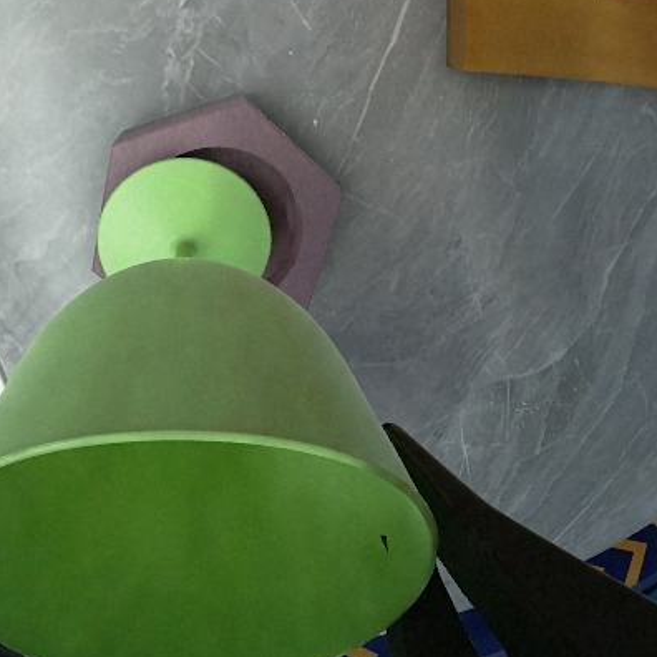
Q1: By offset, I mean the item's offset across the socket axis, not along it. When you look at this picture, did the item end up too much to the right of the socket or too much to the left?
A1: left

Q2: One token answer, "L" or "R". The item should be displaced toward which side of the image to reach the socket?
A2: R
